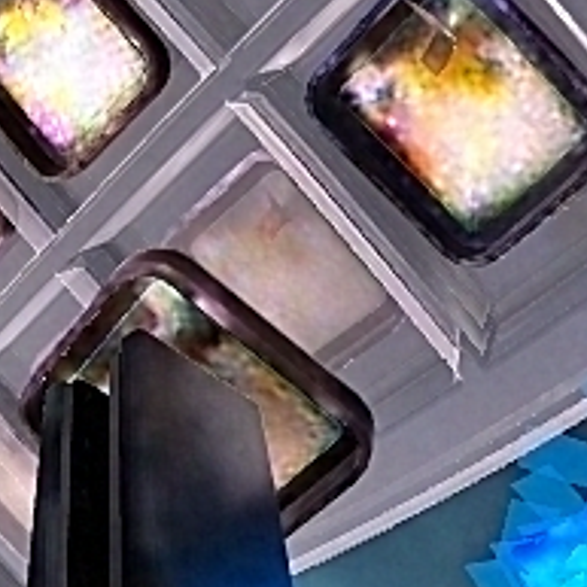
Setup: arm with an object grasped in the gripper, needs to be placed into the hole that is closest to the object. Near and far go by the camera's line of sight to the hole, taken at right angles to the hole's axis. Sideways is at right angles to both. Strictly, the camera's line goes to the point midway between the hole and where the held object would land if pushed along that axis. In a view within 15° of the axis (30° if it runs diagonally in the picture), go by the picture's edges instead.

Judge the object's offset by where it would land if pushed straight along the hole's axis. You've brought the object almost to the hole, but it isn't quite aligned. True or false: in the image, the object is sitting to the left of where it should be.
False
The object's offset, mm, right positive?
3 mm
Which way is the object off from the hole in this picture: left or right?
right
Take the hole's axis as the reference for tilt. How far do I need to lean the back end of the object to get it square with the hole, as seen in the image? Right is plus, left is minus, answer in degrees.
-8°
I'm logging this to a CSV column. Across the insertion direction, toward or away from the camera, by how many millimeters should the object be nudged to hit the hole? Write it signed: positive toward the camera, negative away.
-4
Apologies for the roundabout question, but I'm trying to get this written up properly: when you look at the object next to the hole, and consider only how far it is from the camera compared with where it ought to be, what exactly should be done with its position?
Move it farther from the camera
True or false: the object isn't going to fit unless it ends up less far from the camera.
False
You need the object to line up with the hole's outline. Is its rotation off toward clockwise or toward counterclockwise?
It's off toward counterclockwise.
